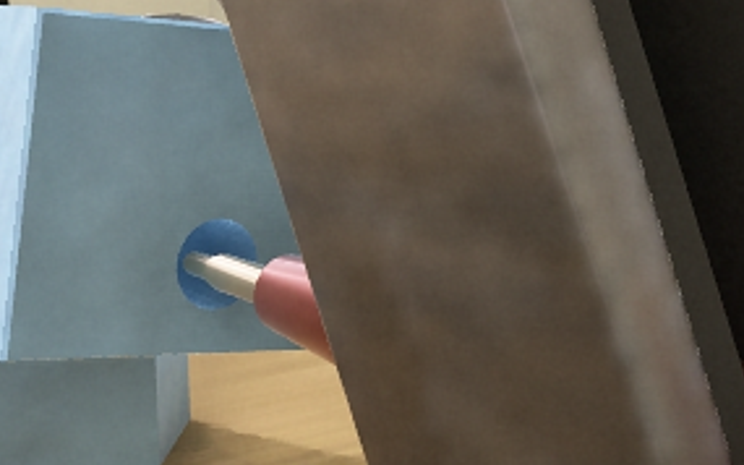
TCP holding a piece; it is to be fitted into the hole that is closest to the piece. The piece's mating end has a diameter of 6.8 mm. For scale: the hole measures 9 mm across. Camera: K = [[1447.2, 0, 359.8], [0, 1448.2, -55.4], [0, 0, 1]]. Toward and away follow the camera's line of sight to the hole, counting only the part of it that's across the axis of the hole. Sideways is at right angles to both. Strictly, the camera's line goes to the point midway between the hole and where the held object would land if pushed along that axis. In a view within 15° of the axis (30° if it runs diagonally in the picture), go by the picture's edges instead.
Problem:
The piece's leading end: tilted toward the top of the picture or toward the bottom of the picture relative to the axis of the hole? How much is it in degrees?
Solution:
1° down

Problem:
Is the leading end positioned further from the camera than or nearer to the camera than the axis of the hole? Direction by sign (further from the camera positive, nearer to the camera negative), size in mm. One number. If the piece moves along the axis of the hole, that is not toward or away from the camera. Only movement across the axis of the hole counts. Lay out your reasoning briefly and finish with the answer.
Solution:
Leading end at (183, 259), hole at (217, 264)
Gap along the axis ≈ 1.7 mm
Pushed straight in, it lands at (176, 257)
Its miss has a component of 40.8 px nearer to the camera
Scale that way ≈ 8.91 px/mm
Offset = 40.8 / 8.91 = 4.6 mm
=> -4.6

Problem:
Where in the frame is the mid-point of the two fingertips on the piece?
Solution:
(658, 447)

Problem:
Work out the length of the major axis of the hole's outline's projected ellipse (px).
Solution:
92

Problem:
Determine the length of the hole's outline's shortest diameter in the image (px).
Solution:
78

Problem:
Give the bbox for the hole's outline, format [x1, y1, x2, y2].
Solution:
[176, 218, 256, 309]

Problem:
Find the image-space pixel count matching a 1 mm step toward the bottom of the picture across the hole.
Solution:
10.3

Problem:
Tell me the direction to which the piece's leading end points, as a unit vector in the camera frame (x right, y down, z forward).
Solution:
[-0.56, 0.03, 0.83]

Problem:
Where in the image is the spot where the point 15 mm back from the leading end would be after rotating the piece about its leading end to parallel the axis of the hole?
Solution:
(257, 286)
